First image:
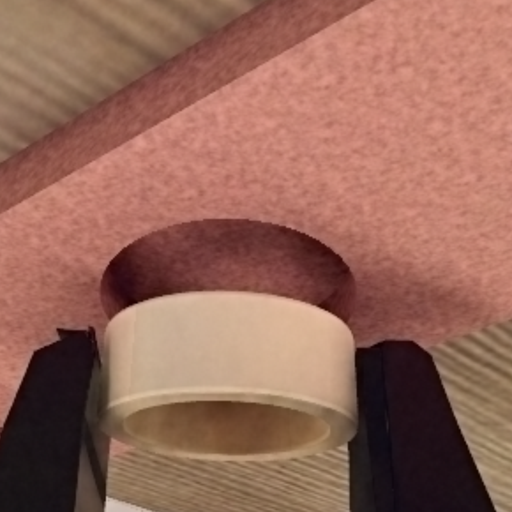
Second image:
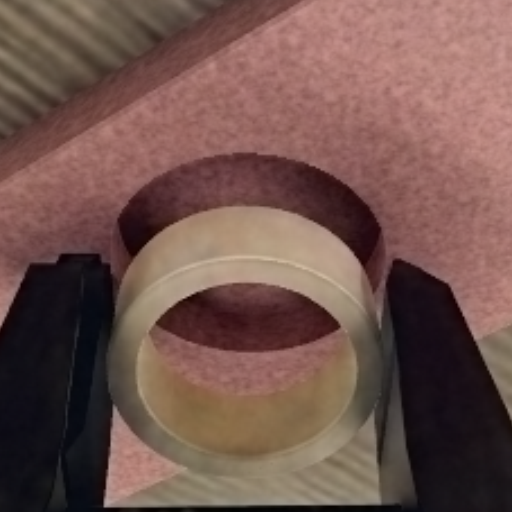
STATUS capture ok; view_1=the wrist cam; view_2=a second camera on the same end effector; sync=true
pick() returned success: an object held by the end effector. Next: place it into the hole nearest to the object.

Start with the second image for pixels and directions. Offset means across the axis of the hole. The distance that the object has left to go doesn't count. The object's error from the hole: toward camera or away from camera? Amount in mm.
Away from camera, 2.8 mm.
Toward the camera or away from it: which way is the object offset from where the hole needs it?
Away
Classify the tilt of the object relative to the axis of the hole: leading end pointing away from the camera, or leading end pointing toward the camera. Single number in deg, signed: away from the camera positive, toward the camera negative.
11
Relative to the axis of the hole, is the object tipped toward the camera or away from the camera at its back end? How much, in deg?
toward, 11°
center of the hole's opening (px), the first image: [228, 301]
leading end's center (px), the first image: [228, 338]
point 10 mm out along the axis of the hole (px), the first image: [228, 351]
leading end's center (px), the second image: [246, 315]
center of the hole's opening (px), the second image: [249, 260]
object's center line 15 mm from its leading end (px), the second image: [246, 375]
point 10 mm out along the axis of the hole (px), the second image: [247, 305]
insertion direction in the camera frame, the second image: [-0.03, -0.62, 0.78]
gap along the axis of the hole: 0.94 cm
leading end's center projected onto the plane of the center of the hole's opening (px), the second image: [248, 273]
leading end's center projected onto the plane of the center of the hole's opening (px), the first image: [228, 291]
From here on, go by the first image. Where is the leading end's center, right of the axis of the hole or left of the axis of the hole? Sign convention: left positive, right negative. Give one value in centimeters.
-0.01
